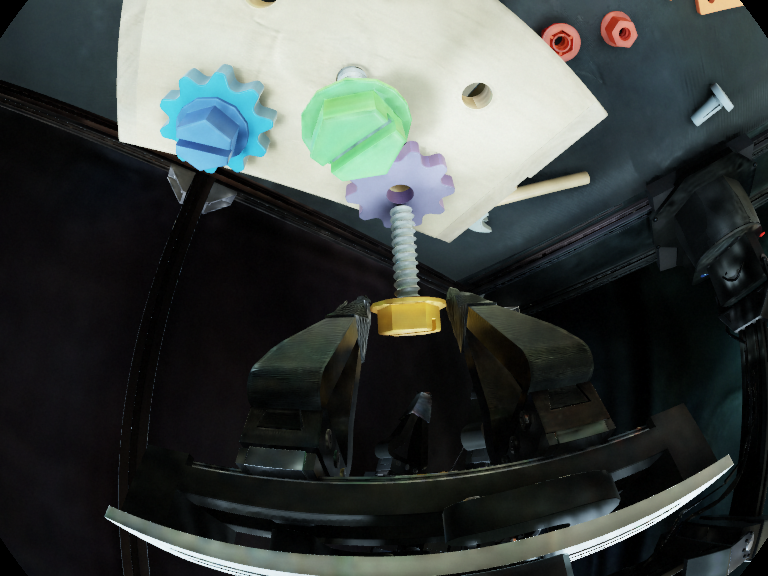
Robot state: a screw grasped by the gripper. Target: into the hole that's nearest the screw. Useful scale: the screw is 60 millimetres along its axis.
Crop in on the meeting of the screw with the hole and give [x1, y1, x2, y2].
[340, 150, 490, 300]
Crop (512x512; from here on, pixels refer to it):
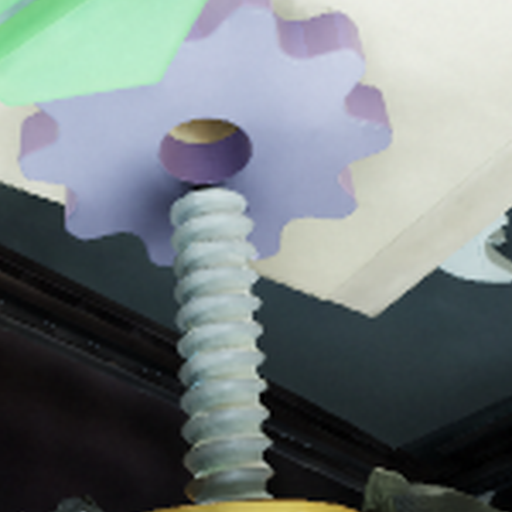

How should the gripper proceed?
Tilt the screw's tail end 14 degrees toward the camera, pivoting on its leading end. Shift the screw 4.4 mm toward the camera. Then push it straight in.
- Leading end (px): [207, 204]
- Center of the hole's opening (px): [205, 152]
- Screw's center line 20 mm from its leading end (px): [217, 333]
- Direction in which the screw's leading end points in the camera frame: [-0.04, -0.97, 0.24]
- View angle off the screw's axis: 62 degrees
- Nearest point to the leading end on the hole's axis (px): [208, 183]
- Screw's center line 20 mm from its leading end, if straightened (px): [216, 315]
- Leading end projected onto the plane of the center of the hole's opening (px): [205, 173]
